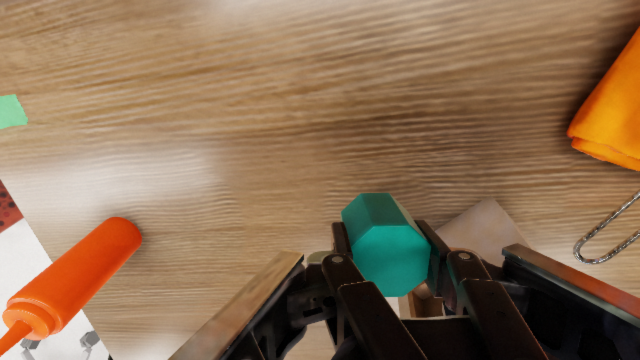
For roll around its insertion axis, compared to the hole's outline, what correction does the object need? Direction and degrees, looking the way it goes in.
Clockwise 11°

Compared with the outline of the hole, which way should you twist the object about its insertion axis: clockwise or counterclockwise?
Twist it clockwise.

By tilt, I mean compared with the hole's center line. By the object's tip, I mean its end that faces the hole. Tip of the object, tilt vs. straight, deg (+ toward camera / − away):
-2°

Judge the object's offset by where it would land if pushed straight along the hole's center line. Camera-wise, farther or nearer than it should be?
Nearer

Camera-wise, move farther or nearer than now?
Farther

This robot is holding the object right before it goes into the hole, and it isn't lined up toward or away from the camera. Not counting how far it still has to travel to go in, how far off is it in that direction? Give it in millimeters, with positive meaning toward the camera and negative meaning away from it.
+2 mm
